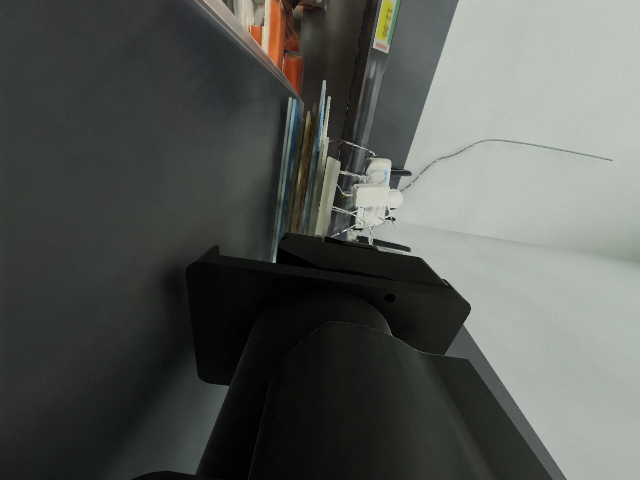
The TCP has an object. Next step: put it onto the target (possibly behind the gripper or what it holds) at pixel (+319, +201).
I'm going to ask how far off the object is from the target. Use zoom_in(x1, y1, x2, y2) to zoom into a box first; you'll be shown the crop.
zoom_in(200, 60, 470, 330)
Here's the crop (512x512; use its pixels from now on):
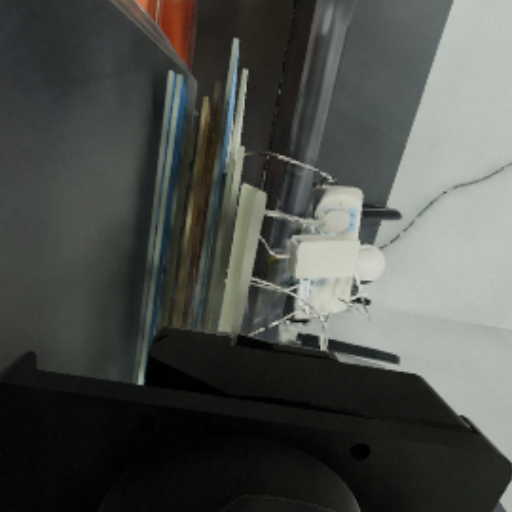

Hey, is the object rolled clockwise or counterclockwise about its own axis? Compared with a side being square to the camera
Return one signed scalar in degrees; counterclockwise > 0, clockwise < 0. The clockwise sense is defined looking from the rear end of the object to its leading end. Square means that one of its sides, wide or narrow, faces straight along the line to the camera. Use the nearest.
16.1

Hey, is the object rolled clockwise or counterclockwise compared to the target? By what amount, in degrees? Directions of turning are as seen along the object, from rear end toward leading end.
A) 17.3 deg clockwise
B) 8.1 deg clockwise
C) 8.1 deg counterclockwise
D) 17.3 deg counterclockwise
D

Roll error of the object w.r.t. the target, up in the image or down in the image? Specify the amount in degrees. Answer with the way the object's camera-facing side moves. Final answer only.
down, 17.3 deg

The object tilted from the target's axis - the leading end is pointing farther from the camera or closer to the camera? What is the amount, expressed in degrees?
closer, 0.5 deg

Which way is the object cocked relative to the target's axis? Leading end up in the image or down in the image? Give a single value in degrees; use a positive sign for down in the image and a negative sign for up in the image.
0.3

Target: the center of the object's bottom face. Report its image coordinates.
(228, 294)

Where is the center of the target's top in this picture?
(226, 268)

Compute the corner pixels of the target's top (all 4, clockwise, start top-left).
(247, 145), (214, 360), (215, 334), (233, 215)

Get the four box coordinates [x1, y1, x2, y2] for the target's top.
[214, 145, 247, 360]

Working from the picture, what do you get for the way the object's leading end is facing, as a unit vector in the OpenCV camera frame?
[-0.99, -0.15, -0.05]

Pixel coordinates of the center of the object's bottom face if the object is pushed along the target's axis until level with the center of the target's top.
(222, 293)
